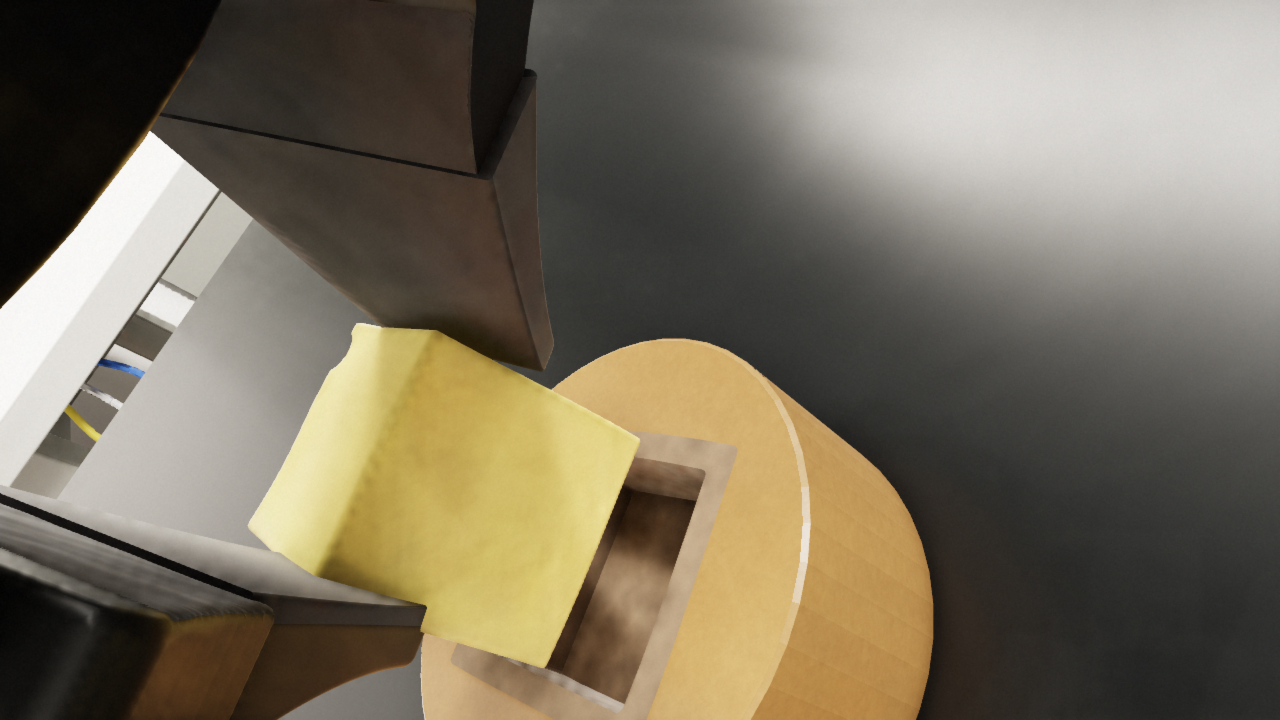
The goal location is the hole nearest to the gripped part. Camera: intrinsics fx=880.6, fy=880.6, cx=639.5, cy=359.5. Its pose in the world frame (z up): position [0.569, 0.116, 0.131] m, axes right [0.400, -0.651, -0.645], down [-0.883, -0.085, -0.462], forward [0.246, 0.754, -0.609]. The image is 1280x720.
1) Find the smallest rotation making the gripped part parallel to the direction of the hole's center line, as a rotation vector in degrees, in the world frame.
[6, 2, 0]
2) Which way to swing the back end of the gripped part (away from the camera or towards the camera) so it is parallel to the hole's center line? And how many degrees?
Towards, 6 degrees
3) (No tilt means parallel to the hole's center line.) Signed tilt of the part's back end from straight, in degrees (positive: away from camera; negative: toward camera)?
+6°
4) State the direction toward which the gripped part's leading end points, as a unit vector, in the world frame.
[0.03, -0.11, -0.99]
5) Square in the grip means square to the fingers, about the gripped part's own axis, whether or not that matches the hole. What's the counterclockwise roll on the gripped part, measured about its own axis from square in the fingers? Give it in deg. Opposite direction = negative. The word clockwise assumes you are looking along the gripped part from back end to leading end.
-6
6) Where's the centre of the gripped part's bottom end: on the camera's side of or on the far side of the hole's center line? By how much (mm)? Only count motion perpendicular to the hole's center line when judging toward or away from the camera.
Far side, 1.2 mm
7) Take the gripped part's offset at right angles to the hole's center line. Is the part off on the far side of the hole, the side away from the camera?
Yes
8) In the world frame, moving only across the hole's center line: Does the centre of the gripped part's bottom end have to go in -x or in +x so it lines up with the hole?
-x
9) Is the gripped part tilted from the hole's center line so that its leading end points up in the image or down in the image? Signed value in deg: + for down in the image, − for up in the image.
-2
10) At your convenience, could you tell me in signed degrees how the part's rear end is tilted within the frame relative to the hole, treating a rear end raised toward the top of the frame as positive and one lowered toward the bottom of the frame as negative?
-2°
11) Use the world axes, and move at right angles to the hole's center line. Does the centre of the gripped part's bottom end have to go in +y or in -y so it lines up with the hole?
-y
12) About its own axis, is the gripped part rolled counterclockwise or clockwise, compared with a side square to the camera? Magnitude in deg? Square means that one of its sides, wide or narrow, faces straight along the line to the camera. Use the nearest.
0 degrees
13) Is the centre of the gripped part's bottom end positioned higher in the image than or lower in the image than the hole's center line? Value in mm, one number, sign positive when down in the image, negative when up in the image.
-1.8
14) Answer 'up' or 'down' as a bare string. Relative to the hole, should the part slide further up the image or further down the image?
down
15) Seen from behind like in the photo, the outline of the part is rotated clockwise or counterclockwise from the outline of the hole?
clockwise
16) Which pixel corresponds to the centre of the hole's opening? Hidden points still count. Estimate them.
(585, 561)
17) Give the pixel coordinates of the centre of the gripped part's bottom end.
(538, 525)
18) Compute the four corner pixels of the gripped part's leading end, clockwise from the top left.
(530, 413), (646, 437), (547, 672), (445, 601)
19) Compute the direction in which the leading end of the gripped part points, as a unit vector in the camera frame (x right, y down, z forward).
[0.72, 0.44, 0.53]
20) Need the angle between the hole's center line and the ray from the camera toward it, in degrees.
49 degrees
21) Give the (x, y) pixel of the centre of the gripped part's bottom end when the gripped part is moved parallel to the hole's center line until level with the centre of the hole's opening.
(585, 548)
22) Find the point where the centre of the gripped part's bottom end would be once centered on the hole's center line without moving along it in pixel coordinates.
(537, 539)
